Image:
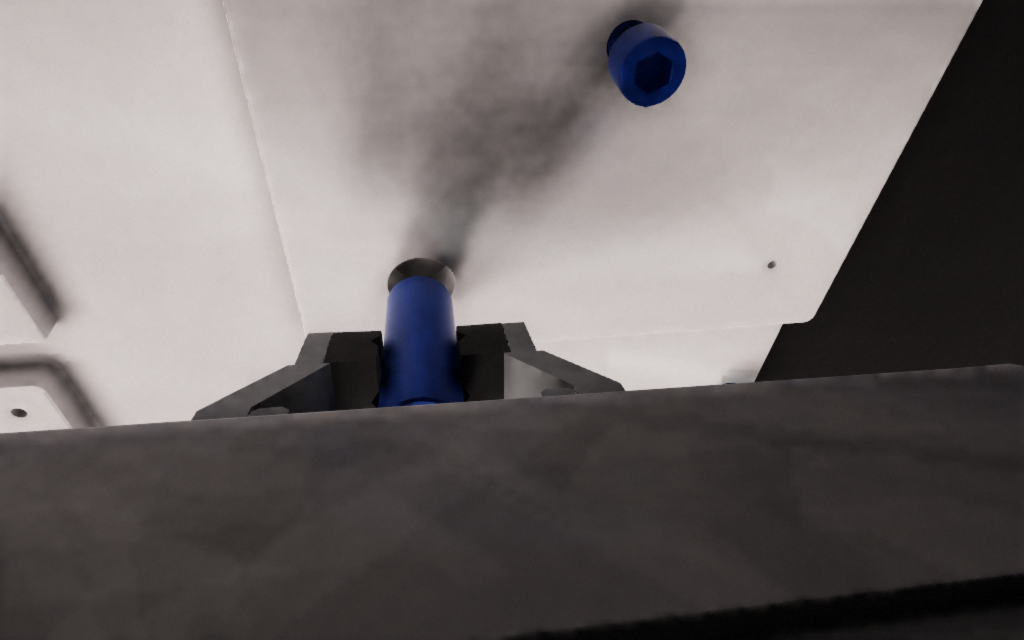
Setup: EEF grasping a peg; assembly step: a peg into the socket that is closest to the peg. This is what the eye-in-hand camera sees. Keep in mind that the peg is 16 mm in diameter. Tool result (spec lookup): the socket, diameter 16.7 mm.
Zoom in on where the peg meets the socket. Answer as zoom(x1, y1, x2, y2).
zoom(260, 210, 550, 500)
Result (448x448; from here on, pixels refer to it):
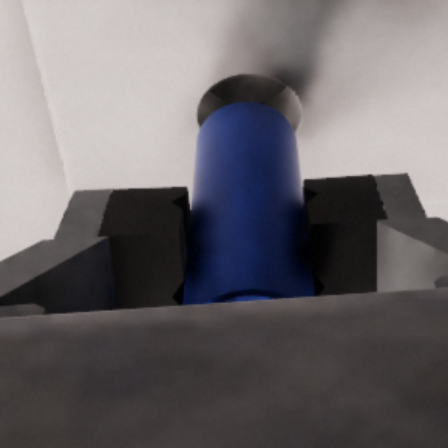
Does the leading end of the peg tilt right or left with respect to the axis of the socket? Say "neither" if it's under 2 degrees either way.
neither
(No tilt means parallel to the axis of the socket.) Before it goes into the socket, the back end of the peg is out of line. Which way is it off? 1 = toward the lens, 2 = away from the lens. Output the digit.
1
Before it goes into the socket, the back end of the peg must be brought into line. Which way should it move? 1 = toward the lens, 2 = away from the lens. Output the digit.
2
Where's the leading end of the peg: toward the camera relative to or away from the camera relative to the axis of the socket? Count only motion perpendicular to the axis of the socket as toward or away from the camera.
away
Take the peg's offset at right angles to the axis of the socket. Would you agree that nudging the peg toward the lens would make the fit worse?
No
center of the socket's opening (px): (249, 115)
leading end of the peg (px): (246, 145)
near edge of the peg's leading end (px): (244, 100)
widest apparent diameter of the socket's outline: 103 px
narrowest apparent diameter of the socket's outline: 79 px
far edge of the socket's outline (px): (252, 154)
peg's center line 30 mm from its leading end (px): (248, 252)
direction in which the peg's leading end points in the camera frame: [-0.14, -0.50, 0.85]
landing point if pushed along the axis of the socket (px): (245, 123)
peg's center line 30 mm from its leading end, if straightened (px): (255, 288)
